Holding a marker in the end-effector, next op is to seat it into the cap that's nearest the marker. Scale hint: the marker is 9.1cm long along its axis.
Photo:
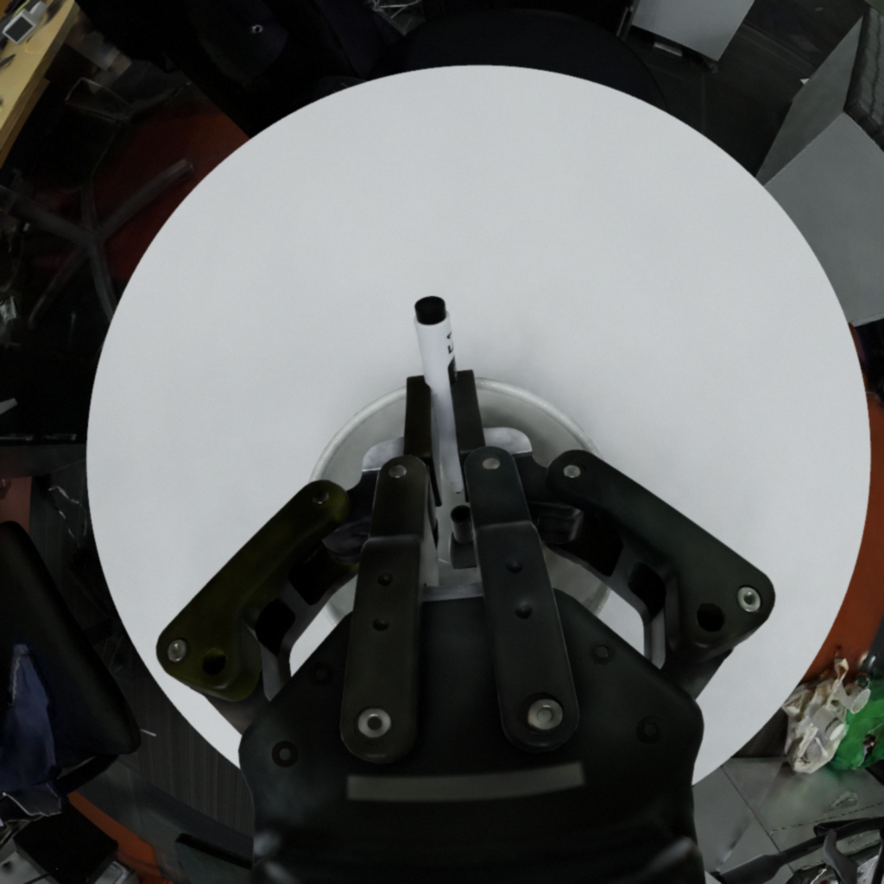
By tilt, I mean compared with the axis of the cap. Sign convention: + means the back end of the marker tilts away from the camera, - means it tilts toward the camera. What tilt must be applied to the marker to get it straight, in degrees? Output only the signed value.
+4
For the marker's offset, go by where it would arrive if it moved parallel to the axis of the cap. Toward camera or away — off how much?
1.7 mm toward the camera.
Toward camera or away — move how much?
1.7 mm away from the camera.
